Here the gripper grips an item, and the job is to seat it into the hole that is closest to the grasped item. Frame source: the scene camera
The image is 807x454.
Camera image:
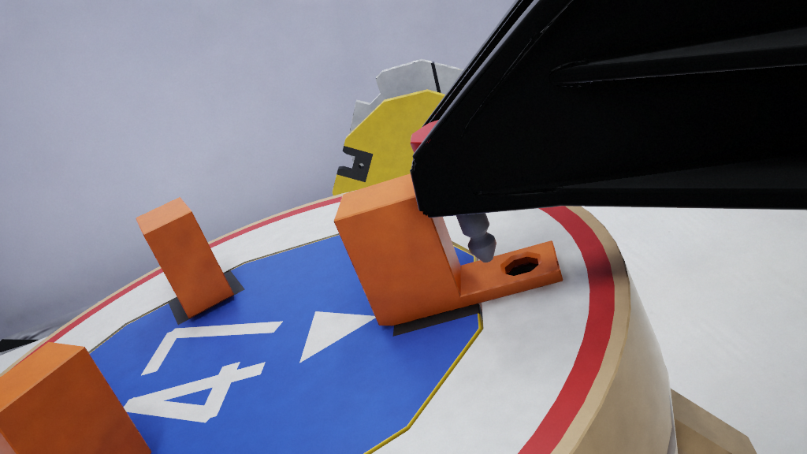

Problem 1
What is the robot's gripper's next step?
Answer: Move the item 7 mm right and 5 mm away from the camera. Then push it straight in.

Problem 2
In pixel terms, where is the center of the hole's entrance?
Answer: (520, 263)

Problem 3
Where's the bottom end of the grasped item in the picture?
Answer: (488, 260)

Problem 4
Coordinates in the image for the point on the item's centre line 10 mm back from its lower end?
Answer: (473, 220)

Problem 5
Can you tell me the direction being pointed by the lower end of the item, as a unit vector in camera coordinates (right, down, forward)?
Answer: [0.36, 0.85, 0.39]

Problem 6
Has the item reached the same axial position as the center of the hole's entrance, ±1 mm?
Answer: No

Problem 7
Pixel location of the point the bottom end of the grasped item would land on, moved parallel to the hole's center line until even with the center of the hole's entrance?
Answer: (495, 282)

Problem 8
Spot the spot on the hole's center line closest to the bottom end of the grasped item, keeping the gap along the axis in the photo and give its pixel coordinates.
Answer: (513, 241)
